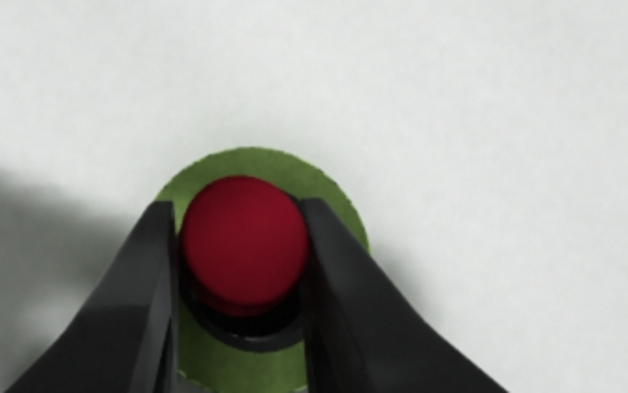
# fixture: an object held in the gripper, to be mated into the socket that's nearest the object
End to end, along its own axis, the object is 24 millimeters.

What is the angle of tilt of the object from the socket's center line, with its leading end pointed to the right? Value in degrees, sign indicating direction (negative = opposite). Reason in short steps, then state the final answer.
Leading end at x=238, y=250
20 mm back along its center line: x=255, y=244
If it were straight, that would be at x=247, y=239
The difference has a component of 7.9 px to the right
At about 8.3 px/mm, that's 7.9 / 8.3 = 1.0 mm
Its back end leans asin(1.0 / 20) = 3° that way, so its leading end points to the left
Answer: -3

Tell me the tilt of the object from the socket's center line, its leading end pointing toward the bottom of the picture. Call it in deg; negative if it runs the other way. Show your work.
Leading end at x=238, y=250
20 mm back along its center line: x=255, y=244
If it were straight, that would be at x=247, y=239
The difference has a component of 4.8 px toward the bottom of the picture
At about 8.6 px/mm, that's 4.8 / 8.6 = 0.6 mm
Its back end leans asin(0.6 / 20) = 2° that way, so its leading end points toward the top of the picture
Answer: -2

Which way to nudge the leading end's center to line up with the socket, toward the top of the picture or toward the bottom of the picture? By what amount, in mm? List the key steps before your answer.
Leading end at x=238, y=250, socket at x=253, y=266
Gap along the axis ≈ 5.4 mm
Pushed straight in, it lands at x=236, y=253
Its miss has a component of 13.3 px toward the top of the picture
Scale that way ≈ 6.95 px/mm
Offset = 13.3 / 6.95 = 1.9 mm
Answer: Down, 1.9 mm

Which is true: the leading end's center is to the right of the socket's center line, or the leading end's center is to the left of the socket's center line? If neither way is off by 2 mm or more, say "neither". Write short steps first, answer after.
Leading end at x=238, y=250, socket at x=253, y=266
Gap along the axis ≈ 5.4 mm
Pushed straight in, it lands at x=236, y=253
Its miss has a component of 17.5 px to the left
Scale that way ≈ 6.66 px/mm
Offset = 17.5 / 6.66 = 2.6 mm
Answer: Left

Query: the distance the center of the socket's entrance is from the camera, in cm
12.5 cm

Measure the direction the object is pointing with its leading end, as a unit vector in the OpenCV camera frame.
[-0.09, 0.31, 0.95]
